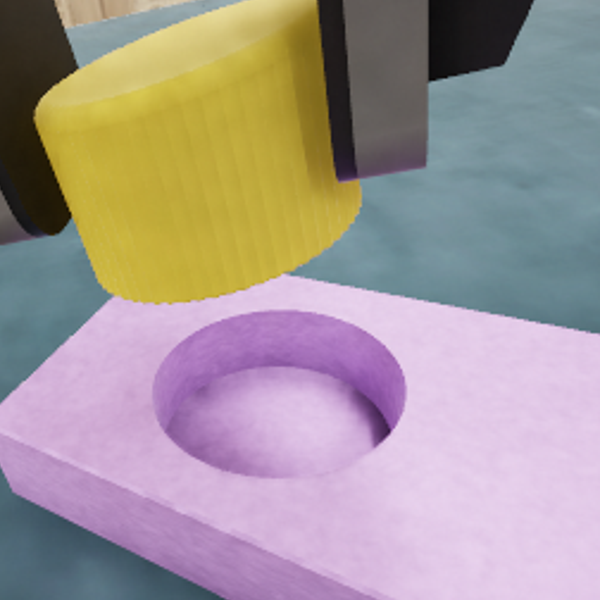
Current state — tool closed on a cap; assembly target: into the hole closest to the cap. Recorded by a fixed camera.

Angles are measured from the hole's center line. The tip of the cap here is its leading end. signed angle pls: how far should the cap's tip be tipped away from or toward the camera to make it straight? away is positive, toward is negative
+3.9°
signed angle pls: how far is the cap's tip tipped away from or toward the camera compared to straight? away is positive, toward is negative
-3.9°
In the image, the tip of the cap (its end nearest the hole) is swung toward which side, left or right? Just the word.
right
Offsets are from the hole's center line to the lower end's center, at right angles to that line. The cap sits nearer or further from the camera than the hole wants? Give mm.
Further, 1.9 mm.
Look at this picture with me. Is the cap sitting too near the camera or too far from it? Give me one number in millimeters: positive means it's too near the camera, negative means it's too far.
-1.9 mm
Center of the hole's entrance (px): x=273, y=382
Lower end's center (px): x=220, y=231
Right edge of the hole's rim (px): x=404, y=375
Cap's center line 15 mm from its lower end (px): x=184, y=88
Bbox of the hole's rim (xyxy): [151, 309, 406, 477]
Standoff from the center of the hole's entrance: 21.4 mm
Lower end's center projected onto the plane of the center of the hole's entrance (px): x=231, y=375
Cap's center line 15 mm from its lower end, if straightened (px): x=210, y=85
